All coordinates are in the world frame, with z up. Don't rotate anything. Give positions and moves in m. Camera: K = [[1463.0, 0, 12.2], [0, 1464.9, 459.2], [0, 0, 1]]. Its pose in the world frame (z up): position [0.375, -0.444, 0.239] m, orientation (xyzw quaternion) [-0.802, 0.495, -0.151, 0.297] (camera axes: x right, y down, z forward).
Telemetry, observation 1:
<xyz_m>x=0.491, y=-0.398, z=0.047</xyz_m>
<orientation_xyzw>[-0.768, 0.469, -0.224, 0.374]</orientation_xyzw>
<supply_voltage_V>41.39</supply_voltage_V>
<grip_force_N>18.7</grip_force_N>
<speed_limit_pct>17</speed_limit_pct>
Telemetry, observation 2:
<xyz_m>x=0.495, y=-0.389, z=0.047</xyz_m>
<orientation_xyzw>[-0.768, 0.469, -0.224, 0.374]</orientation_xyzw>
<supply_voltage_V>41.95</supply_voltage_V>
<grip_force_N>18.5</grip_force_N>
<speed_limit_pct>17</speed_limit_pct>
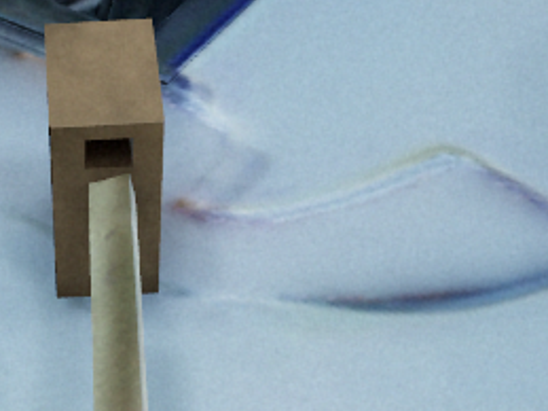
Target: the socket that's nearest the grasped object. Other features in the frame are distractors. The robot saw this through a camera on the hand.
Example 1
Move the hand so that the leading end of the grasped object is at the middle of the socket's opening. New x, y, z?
x=0.503, y=-0.385, z=0.049
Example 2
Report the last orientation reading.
[-0.768, 0.469, -0.224, 0.374]
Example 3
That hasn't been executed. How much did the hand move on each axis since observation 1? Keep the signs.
x=0.004, y=0.009, z=0.000
